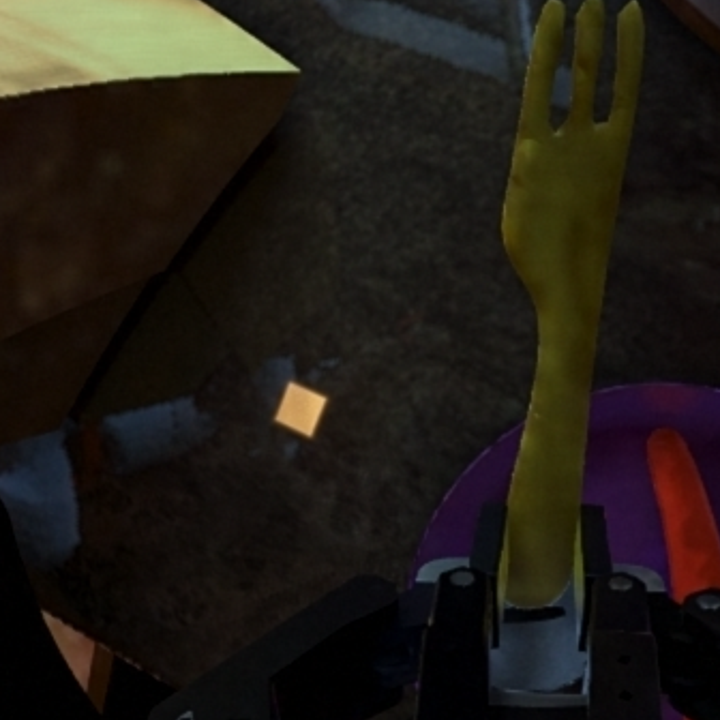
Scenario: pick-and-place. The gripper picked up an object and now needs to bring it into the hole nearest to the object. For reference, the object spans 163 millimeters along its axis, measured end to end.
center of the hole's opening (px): [527, 614]
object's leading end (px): [529, 606]
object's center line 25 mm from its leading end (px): [535, 547]
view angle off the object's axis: 41 degrees
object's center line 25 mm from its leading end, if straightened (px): [525, 547]
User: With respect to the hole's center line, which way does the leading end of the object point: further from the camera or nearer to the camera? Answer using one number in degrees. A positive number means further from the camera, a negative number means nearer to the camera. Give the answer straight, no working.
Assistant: 1
